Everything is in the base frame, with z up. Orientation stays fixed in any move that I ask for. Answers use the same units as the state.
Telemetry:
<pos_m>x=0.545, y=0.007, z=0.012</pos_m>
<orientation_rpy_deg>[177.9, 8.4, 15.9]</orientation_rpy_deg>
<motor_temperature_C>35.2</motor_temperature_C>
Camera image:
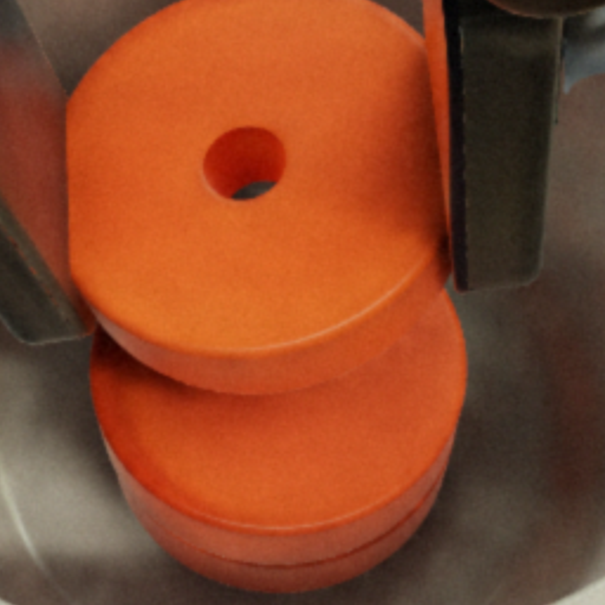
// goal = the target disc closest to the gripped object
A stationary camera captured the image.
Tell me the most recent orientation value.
[177.9, 8.4, 15.9]
